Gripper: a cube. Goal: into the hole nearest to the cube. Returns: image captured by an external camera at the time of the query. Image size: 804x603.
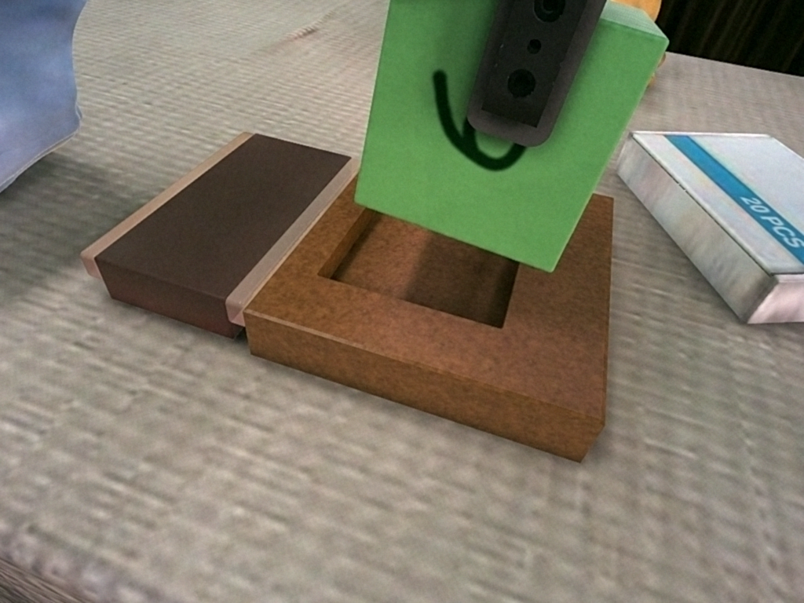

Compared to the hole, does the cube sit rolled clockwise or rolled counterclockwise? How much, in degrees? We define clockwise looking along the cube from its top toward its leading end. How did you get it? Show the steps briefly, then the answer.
Across its leading end, its midline runs from [385, 167] to [557, 227]
Matched to the hole, that would run from [385, 167] to [557, 227]
So it's rolled about 0°
Answer: 0°
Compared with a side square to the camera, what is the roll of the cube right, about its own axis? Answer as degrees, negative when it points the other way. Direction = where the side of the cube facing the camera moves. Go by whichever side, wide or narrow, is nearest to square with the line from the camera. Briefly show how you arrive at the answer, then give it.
Across its leading end, its midline runs from [385, 167] to [557, 227]
Square to the camera, that would run from [384, 169] to [557, 225]
So it's rolled about 3° left
Answer: -3
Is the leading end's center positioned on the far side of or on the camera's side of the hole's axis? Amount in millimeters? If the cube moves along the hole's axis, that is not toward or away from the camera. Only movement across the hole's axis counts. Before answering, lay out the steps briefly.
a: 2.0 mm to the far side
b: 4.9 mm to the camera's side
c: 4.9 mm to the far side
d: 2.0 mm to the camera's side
Leading end at [469, 196], hole at [433, 246]
Gap along the axis ≈ 26.0 mm
Pushed straight in, it lands at [458, 253]
Its miss has a component of 3.1 px towards the camera
Scale that way ≈ 1.52 px/mm
Offset = 3.1 / 1.52 = 2.0 mm
Answer: d
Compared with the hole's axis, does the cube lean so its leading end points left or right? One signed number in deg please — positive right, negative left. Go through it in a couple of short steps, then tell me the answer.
Leading end at [469, 196]
20 mm back along its center line: [487, 144]
If it were straight, that would be at [480, 145]
The difference has a component of 7.2 px right
At about 3.0 px/mm, that's 7.2 / 3.0 = 2.4 mm
Its top leans asin(2.4 / 20) = 7° that way, so its leading end points left
Answer: -7
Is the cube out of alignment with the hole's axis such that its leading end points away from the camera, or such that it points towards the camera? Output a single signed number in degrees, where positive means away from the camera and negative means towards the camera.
-6
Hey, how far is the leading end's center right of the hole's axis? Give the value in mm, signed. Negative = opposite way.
10.4
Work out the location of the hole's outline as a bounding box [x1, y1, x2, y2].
[316, 184, 530, 329]
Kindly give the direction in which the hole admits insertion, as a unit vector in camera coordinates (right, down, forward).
[-0.08, 0.72, 0.69]
